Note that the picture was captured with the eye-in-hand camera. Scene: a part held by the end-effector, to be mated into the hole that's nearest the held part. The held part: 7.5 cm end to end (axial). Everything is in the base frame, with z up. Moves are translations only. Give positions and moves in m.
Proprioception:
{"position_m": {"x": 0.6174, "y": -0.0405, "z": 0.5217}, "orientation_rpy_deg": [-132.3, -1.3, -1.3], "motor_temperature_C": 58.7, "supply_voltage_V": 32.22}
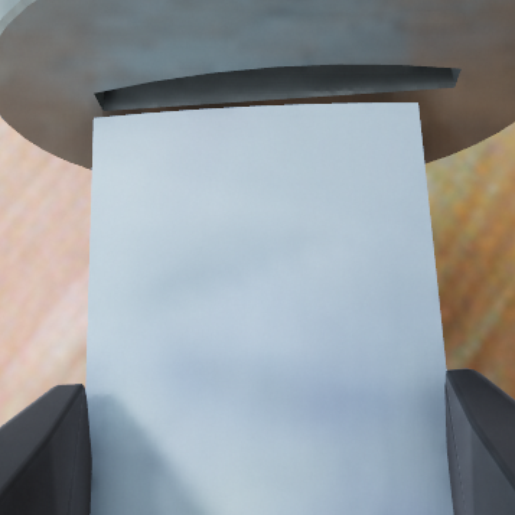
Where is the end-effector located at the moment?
{"x": 0.6174, "y": -0.0405, "z": 0.5217}
